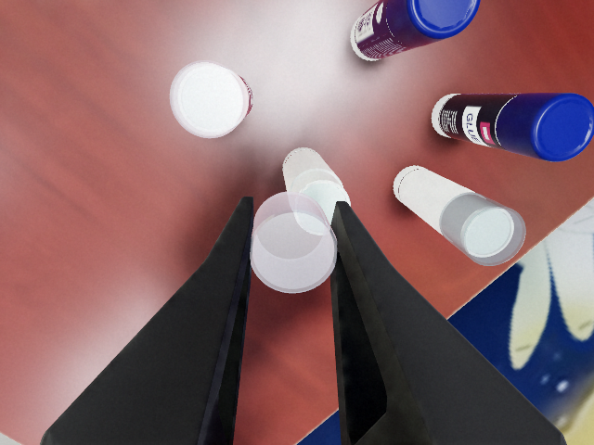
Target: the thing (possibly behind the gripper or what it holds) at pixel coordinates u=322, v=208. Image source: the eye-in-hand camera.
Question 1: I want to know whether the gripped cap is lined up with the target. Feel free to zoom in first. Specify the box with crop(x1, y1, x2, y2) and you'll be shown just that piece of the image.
crop(210, 130, 420, 340)
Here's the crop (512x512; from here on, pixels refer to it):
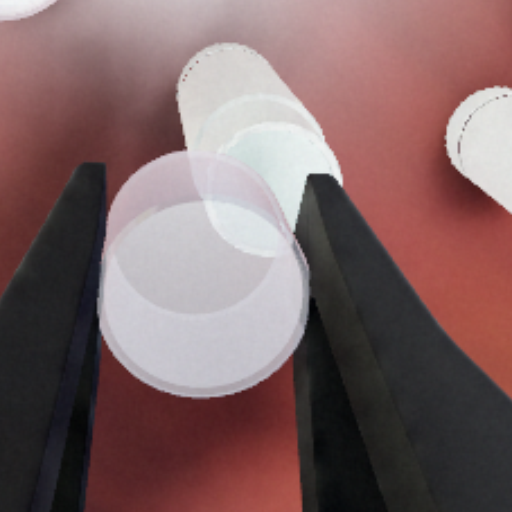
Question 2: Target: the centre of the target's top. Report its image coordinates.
[273, 191]
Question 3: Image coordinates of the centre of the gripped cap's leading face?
[195, 237]
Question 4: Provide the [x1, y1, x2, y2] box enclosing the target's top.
[203, 122, 342, 257]
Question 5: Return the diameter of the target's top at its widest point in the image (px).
141 px
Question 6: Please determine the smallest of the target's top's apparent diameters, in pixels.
132 px
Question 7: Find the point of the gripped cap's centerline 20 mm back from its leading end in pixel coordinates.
[202, 286]
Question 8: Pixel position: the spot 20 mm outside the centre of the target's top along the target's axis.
[292, 230]
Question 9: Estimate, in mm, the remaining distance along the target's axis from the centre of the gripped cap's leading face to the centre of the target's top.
20 mm
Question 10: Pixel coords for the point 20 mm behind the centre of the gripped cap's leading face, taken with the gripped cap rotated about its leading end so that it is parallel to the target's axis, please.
[204, 291]
